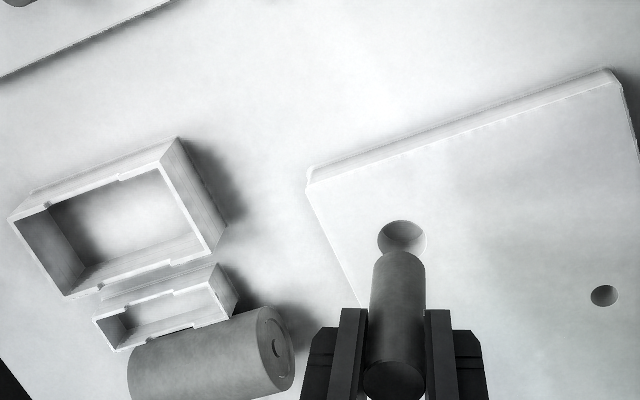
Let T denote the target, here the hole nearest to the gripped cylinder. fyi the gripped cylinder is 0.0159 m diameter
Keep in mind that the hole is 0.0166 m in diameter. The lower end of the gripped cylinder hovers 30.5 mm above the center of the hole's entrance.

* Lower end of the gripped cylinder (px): (399, 272)
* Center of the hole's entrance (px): (401, 241)
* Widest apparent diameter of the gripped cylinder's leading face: 53 px
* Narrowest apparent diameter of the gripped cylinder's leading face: 43 px
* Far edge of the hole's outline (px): (400, 262)
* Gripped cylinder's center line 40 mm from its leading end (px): (394, 359)
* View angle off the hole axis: 31°
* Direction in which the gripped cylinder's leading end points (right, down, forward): [0.12, -0.47, 0.87]
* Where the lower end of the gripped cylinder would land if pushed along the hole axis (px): (401, 222)

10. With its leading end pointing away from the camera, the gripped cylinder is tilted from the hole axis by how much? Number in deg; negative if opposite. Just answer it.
-1

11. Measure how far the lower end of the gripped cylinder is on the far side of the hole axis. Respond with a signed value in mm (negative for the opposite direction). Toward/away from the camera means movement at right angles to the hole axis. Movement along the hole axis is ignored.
-7.4
